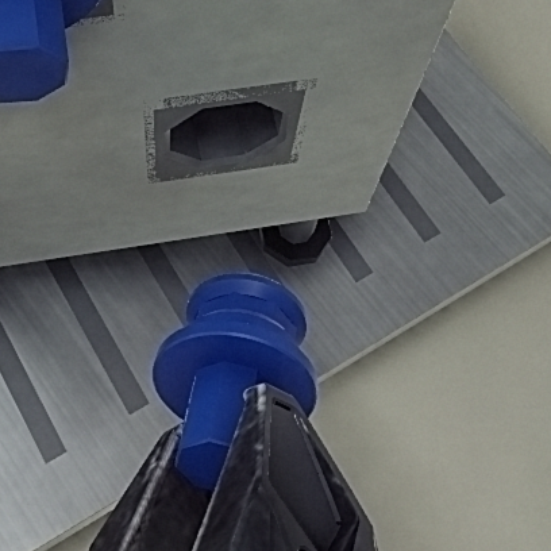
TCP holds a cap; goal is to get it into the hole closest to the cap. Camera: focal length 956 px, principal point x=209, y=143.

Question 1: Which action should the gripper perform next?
Swing the cap's tail end 16 degrees to the right and 27 degrees further from the camera, pivoting on its leading end. Shift the cap 2.0 mm to the right and 0.7 mm further from the camera. Then guide it straight in.
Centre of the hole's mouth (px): x=226, y=136
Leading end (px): x=248, y=306
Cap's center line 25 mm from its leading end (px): x=222, y=448
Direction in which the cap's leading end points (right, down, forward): [0.17, -0.61, 0.78]
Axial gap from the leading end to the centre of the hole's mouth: 29.6 mm
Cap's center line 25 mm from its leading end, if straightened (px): x=283, y=477
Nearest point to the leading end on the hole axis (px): x=261, y=305
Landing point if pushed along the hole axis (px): x=214, y=136
